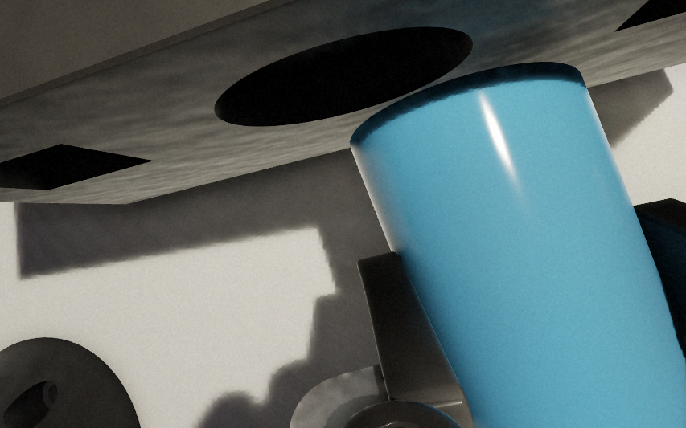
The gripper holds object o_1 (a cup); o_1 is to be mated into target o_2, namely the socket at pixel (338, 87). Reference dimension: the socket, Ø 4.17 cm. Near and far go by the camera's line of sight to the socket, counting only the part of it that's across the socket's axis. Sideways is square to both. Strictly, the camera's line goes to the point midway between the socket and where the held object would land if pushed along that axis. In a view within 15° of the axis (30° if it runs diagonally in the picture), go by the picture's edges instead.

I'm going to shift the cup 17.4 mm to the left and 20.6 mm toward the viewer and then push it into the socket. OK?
Not yet. Tilt the cup's back end 7° away from the viewer, pivoting on its leading end. Then make that move, and guide it straight in.
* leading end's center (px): (455, 116)
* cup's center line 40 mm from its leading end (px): (547, 349)
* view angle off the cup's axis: 74°
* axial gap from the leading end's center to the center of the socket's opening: 6.3 mm
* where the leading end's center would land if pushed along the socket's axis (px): (445, 85)
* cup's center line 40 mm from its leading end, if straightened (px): (534, 344)
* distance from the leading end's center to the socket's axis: 27.0 mm
